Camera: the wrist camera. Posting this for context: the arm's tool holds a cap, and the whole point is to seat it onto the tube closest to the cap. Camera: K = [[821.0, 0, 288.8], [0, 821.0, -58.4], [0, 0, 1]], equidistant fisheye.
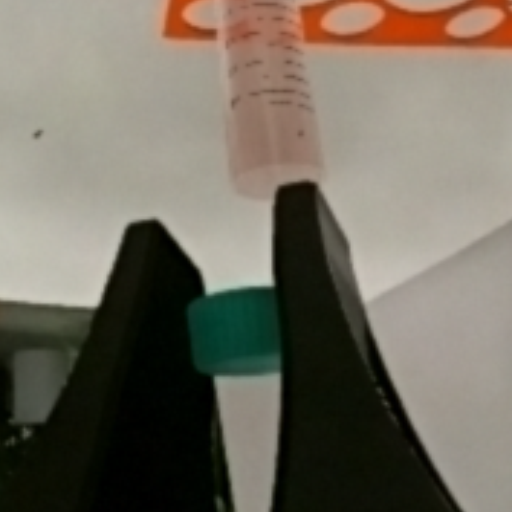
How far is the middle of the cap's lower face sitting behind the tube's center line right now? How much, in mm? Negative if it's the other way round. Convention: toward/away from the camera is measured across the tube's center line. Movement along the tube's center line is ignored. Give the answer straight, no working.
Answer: -0.7
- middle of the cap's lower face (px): (251, 304)
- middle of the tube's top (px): (278, 184)
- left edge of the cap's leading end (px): (186, 309)
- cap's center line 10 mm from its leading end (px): (257, 362)
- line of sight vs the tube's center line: 67.7°
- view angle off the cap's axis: 74.6°
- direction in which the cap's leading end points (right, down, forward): [-0.12, -0.76, 0.64]
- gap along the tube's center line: 21.4 mm
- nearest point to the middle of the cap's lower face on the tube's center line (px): (293, 300)
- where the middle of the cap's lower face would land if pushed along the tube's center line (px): (239, 186)
